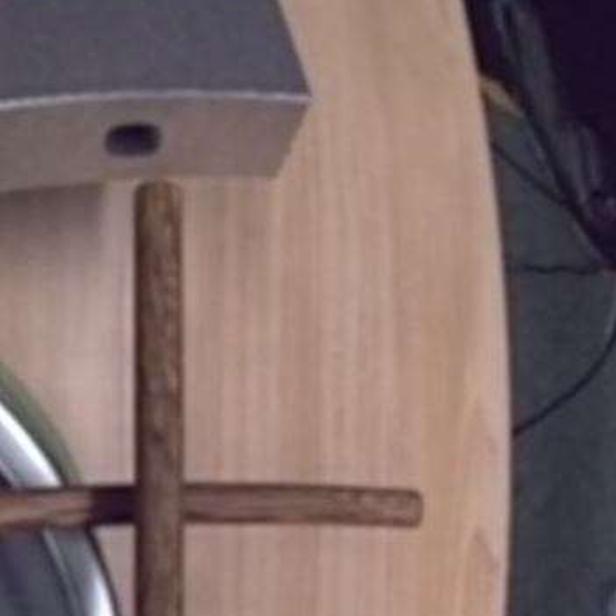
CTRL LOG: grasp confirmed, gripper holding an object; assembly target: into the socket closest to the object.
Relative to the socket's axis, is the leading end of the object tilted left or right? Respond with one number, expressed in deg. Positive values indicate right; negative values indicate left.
7
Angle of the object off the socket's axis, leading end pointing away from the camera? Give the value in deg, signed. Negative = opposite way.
1
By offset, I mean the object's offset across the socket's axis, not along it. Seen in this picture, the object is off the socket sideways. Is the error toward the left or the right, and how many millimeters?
Toward the right, 2.3 mm
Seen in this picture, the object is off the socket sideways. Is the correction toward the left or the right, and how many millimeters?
Toward the left, 2.3 mm
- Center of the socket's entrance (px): [133, 140]
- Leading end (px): [157, 191]
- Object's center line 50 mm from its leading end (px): [158, 485]
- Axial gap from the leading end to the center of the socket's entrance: 11.8 mm
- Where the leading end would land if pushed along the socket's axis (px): [147, 139]
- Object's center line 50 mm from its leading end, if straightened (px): [202, 483]
